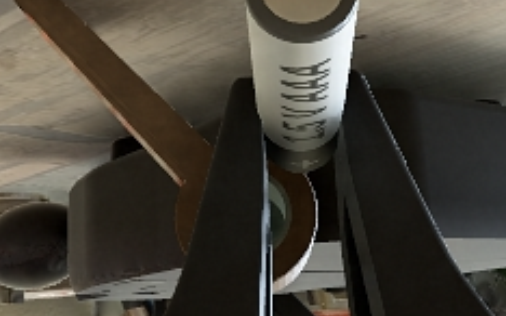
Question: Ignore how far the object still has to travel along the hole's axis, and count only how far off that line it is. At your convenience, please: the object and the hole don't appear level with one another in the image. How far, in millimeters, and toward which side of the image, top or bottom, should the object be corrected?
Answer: Toward the bottom, 7.3 mm
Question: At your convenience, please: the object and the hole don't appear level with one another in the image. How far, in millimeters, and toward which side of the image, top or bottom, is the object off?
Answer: Toward the top, 7.3 mm
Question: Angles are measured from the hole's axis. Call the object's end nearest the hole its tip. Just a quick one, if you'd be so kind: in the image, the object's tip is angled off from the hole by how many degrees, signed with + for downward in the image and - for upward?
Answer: +7°
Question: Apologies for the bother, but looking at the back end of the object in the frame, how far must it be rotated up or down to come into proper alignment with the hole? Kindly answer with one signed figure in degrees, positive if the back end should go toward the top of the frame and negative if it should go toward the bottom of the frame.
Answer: -7°
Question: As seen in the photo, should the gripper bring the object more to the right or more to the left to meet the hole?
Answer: It should bring it more to the left.
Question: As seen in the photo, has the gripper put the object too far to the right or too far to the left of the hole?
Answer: It has put it too far to the right.
